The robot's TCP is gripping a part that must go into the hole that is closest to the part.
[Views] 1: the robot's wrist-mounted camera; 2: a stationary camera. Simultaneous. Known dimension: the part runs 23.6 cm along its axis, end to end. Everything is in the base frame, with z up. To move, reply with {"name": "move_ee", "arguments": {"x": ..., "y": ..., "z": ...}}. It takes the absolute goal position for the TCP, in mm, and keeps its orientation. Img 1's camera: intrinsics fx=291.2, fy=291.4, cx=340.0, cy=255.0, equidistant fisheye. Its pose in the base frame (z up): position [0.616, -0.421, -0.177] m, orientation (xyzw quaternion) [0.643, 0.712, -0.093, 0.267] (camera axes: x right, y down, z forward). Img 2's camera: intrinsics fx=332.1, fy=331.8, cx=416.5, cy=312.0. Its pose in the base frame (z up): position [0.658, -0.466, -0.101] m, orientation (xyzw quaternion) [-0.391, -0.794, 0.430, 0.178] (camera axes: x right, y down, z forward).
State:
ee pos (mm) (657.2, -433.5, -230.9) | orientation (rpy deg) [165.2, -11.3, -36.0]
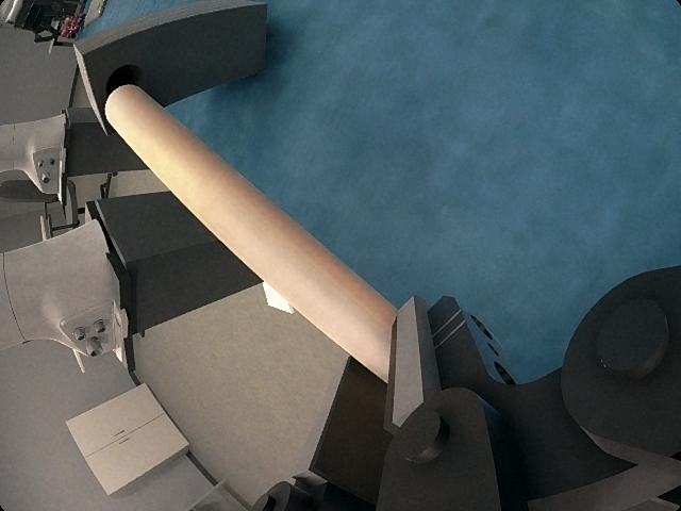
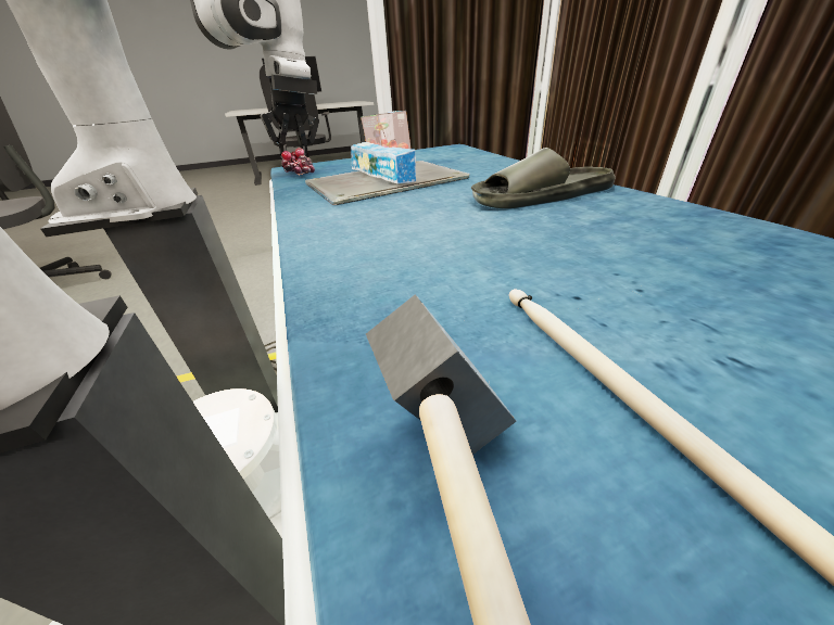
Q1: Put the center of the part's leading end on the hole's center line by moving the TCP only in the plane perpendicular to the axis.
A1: {"name": "move_ee", "arguments": {"x": 653.8, "y": -431.6, "z": -233.7}}
